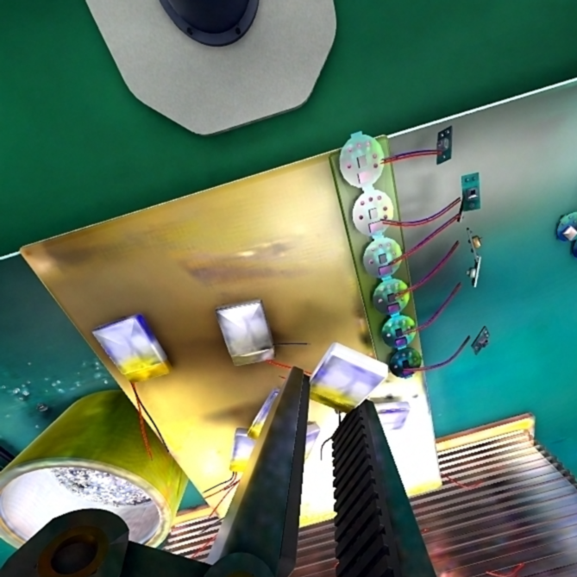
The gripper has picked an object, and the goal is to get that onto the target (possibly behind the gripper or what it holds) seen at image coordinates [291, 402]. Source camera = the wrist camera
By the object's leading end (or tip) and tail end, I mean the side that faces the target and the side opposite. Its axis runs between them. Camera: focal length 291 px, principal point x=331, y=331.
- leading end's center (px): x=340, y=415
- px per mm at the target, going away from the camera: 1.5
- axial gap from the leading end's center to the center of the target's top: 30.6 mm
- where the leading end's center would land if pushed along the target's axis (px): x=332, y=374

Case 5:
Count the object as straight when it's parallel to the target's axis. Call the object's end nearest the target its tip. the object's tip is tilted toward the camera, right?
yes

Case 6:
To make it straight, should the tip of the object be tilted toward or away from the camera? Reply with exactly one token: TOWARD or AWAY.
AWAY

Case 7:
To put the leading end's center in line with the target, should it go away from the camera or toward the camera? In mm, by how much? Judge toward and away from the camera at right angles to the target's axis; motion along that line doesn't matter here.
away, 15.1 mm

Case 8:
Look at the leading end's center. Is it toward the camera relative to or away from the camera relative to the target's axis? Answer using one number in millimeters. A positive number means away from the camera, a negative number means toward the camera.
-15.1

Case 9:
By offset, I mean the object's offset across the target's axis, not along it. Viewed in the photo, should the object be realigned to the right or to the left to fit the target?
Left

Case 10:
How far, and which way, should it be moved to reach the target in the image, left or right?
22.6 mm left

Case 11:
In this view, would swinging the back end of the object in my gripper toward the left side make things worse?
Yes

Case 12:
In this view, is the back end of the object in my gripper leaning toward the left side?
Yes
